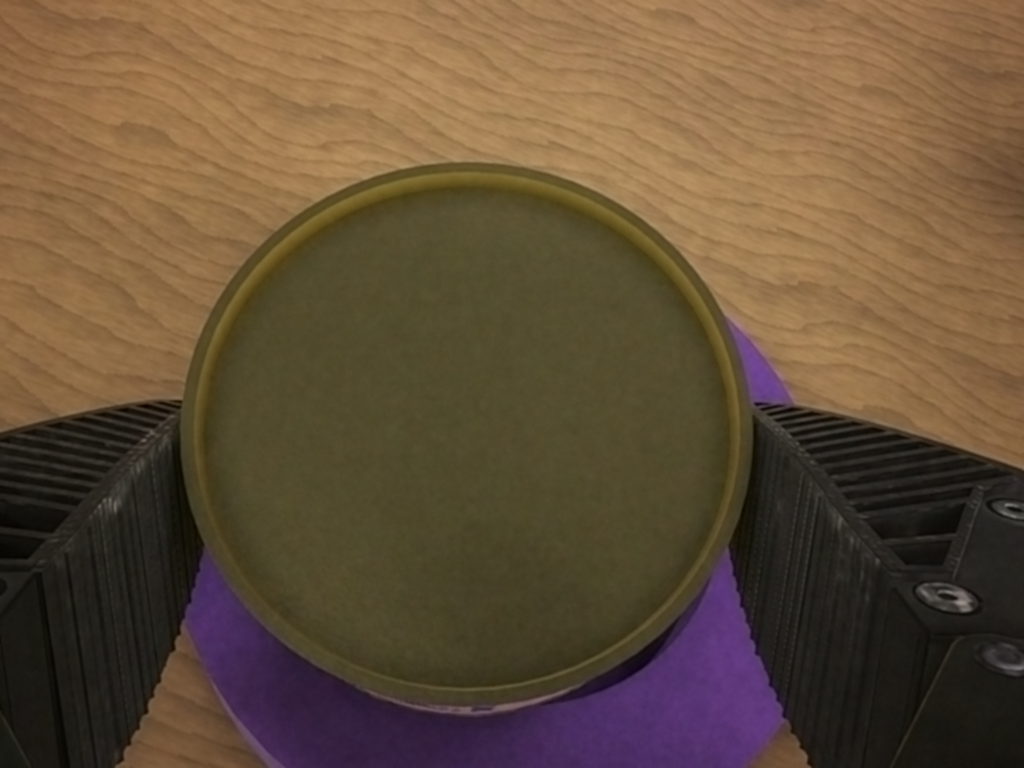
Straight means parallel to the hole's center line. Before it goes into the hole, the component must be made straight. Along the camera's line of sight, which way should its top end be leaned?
Away from the camera

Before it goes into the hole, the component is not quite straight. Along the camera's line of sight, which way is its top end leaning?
Toward the camera

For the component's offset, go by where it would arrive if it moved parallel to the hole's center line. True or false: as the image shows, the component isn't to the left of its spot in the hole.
False

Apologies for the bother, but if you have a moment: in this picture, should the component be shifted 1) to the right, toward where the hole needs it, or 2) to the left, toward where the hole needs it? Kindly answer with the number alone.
1

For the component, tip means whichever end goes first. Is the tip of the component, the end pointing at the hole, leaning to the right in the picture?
Yes

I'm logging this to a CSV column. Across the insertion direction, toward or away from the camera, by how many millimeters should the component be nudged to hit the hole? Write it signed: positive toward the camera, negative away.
-7.9

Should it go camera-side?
No.

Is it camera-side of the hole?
Yes.
